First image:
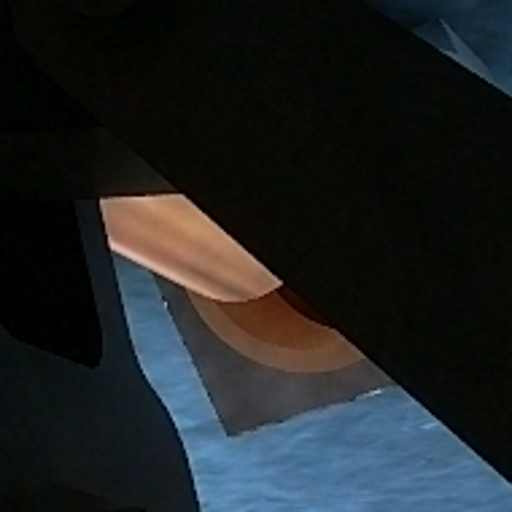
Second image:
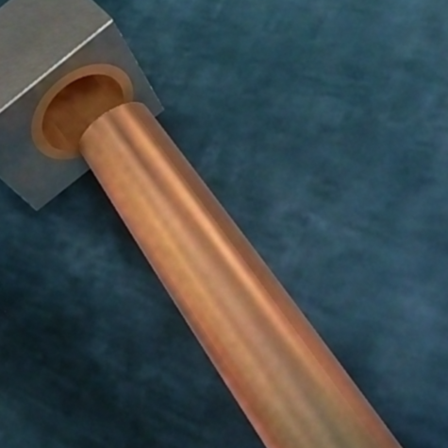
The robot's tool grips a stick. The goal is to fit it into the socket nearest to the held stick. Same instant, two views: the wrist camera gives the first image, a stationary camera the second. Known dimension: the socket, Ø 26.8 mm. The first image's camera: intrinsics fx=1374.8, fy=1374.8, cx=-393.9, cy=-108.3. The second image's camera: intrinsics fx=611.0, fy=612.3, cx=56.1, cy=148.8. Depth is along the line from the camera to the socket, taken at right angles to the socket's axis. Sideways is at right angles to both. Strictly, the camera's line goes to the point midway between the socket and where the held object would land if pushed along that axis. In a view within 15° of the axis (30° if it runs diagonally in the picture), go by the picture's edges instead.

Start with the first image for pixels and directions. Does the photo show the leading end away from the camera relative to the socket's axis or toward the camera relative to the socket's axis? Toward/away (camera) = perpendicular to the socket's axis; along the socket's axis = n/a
Away
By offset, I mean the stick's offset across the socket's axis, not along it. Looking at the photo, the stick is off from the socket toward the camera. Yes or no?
No
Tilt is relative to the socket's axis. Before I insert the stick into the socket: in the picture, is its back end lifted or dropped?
Lifted
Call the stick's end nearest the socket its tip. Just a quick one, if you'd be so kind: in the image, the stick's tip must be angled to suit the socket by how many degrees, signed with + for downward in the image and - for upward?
-16°
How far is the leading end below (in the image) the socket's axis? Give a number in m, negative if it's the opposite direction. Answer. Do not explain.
-0.006
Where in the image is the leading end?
x=230, y=226
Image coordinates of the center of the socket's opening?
x=286, y=259
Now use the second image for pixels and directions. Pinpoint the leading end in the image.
x=112, y=127
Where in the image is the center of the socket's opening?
x=83, y=113
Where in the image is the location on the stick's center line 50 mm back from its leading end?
x=212, y=273
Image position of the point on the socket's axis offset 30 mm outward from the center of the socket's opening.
x=138, y=180
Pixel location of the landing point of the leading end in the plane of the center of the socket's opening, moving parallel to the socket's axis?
x=103, y=118
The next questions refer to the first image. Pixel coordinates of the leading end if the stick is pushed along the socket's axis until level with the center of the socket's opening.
x=240, y=225
